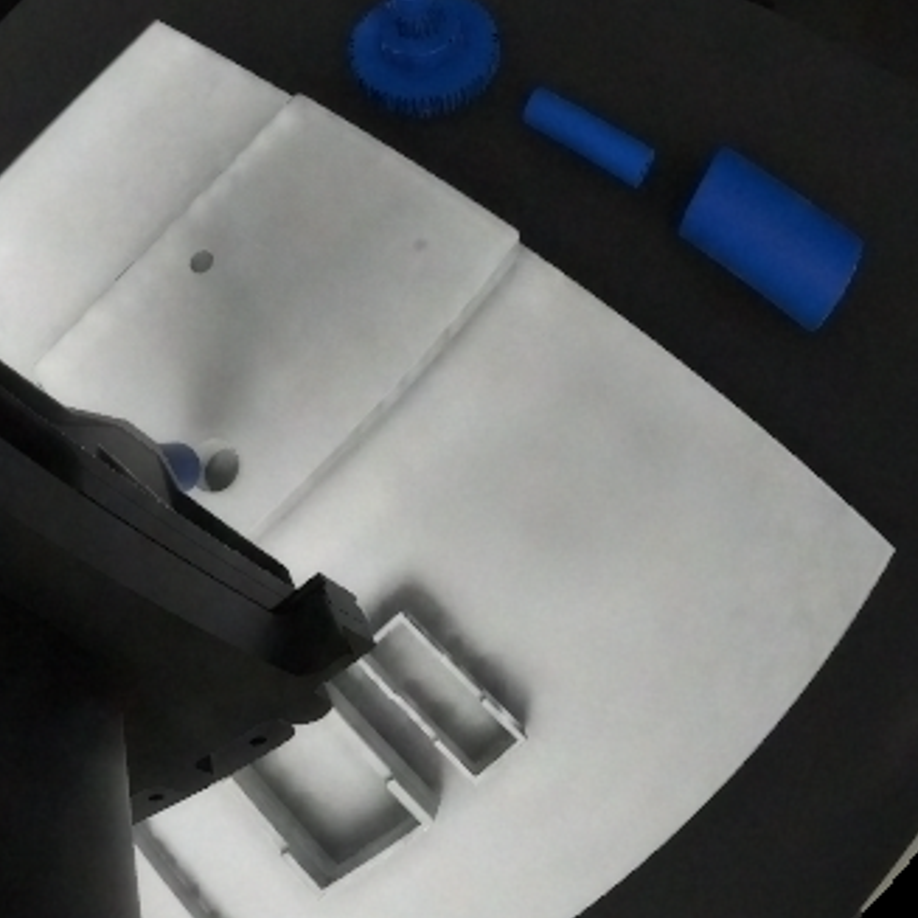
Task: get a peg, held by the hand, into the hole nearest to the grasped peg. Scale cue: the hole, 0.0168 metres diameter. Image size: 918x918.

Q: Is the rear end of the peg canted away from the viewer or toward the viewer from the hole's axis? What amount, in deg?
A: Unclear from this view: probably between 36° toward and 3° toward. A closer look or another angle would help.
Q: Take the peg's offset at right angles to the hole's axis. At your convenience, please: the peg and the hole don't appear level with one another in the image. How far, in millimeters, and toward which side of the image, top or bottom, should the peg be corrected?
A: Toward the top, 5.1 mm
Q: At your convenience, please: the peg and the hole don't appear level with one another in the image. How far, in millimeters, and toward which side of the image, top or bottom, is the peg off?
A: Toward the bottom, 5.1 mm
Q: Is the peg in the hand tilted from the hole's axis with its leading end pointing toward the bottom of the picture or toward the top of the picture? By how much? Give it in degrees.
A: Hard to tell from this view: probably between 36° up and 3° up. A closer look or another angle would help.
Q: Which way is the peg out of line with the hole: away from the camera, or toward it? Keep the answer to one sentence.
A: It is out of line away from the camera.
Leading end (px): (176, 468)
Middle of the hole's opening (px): (213, 465)
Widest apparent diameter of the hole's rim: 54 px
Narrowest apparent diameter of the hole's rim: 48 px
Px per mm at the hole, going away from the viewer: 2.9
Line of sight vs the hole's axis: 24°
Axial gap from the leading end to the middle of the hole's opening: 19.7 mm
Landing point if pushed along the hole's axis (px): (202, 478)
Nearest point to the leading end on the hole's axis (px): (188, 454)
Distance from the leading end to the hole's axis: 5.5 mm
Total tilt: 14°
